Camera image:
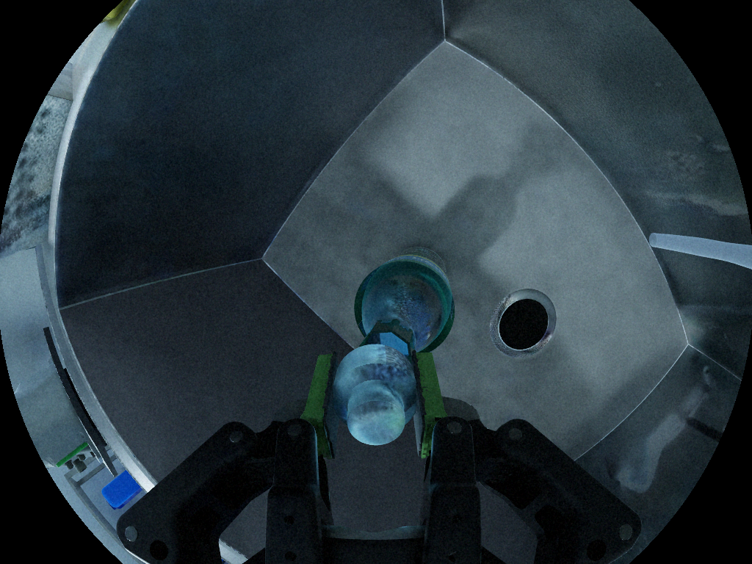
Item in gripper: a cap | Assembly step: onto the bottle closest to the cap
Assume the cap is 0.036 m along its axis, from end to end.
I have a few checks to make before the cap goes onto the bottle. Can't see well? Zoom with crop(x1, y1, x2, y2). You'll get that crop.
crop(260, 290, 430, 460)
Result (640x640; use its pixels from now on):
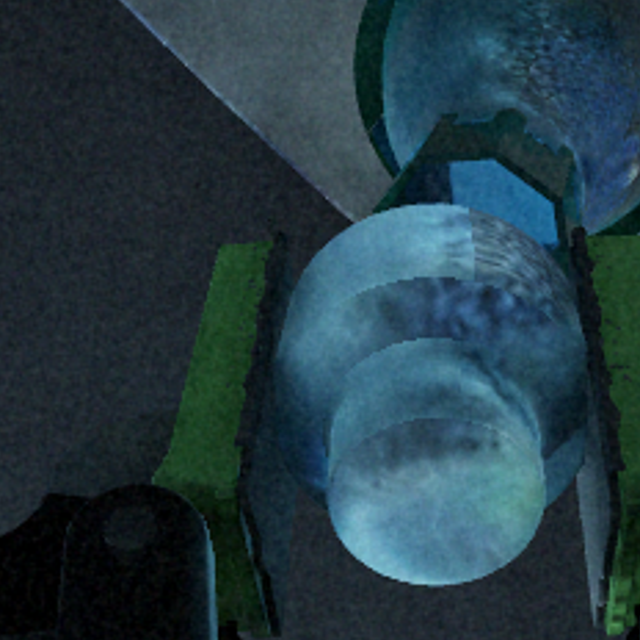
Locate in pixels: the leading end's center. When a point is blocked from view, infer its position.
x=432, y=336
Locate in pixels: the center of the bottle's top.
x=471, y=241
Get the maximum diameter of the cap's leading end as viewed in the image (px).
290
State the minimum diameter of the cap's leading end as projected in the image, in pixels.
256
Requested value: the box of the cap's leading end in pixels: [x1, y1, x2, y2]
[287, 200, 577, 457]
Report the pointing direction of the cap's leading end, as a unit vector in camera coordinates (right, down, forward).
[-0.01, -0.08, 1.00]
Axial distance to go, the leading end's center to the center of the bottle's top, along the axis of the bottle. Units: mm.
24.5 mm
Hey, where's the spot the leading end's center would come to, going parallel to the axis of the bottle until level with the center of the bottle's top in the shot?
x=472, y=245
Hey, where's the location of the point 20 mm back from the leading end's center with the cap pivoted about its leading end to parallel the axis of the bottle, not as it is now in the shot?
x=387, y=438
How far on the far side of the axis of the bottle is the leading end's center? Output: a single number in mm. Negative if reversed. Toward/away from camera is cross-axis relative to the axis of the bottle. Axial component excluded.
0.4
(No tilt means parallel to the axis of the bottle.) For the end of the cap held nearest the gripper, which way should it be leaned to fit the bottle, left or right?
left
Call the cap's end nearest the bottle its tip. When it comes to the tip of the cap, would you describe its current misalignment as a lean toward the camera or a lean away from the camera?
Away
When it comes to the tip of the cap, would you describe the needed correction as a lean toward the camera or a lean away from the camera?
Toward
